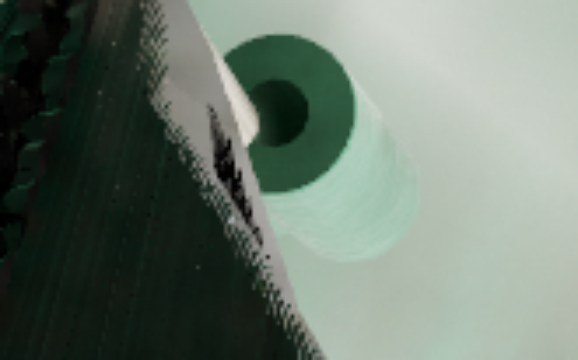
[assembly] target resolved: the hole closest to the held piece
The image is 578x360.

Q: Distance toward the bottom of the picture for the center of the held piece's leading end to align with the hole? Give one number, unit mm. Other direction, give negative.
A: -3
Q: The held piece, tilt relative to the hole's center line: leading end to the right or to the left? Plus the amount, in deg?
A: Can't tell exactly from this view: somewhere between 16° left and 25° right. I'd look again from closer, or from another side.
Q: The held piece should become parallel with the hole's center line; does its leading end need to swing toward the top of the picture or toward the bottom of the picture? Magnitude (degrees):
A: Can't tell exactly from this view: probably between 16° up and 25° down. A closer look or another angle would help.
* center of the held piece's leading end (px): (228, 126)
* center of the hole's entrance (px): (274, 112)
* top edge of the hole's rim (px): (274, 78)
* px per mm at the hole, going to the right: 9.9
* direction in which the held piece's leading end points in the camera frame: [0.22, 0.41, 0.88]
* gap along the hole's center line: 7 mm
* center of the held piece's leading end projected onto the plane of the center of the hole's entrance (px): (246, 143)
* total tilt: 6°
